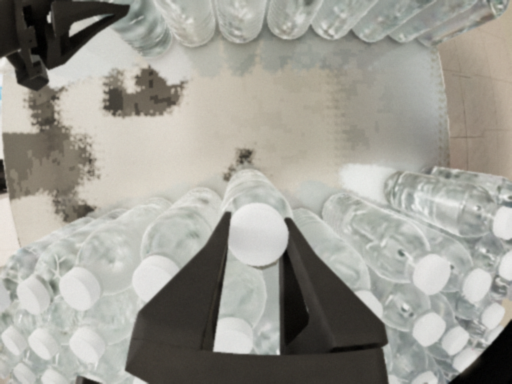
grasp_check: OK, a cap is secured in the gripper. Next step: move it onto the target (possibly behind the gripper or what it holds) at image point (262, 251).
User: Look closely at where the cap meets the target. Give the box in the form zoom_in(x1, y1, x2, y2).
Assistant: zoom_in(190, 170, 350, 330)
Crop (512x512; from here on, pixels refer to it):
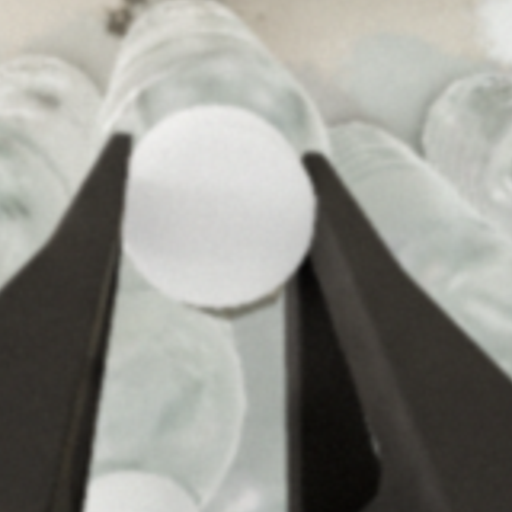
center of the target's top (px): (230, 260)
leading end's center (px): (212, 193)
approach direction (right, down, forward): [-0.06, -0.16, 0.98]
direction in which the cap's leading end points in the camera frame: [-0.07, -0.13, 0.99]
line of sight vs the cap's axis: 16°
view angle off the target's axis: 23°
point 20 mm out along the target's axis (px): (241, 312)
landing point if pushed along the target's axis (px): (211, 184)
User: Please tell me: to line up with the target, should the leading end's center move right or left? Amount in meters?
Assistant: right, 0.001 m
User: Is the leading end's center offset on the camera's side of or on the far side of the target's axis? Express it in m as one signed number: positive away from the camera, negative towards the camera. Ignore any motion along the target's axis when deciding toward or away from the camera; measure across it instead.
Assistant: -0.014
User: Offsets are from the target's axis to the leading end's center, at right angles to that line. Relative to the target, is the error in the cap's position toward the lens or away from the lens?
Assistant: Toward the lens
